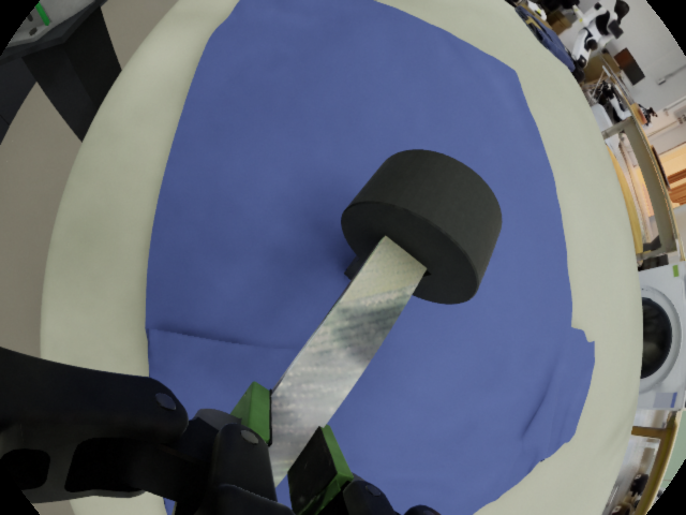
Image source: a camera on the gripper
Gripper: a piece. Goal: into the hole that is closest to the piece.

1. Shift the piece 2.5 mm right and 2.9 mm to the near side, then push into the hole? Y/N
No. That move goes the wrong way. Roll the piece 5.6° clockwise, as seen from its tail end. Shift the piece 2.5 mm right and 2.9 mm to the far side. Then slide it straight in.

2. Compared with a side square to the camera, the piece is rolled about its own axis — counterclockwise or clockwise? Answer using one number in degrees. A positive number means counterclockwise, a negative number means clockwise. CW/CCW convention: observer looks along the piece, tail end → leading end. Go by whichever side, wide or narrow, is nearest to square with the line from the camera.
-12.4

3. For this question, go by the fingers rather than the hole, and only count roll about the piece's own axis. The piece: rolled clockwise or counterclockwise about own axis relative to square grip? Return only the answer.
counterclockwise

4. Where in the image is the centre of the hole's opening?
(404, 260)

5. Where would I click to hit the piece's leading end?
(400, 256)

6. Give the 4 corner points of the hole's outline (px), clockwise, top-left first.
(378, 247), (392, 240), (432, 274), (415, 278)

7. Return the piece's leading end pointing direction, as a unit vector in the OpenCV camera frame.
[0.56, -0.76, 0.32]

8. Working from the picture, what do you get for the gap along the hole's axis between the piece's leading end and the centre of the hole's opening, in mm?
0.5 mm

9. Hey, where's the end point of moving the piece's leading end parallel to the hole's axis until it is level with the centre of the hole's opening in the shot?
(401, 255)

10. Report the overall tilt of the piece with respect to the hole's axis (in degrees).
0.7°
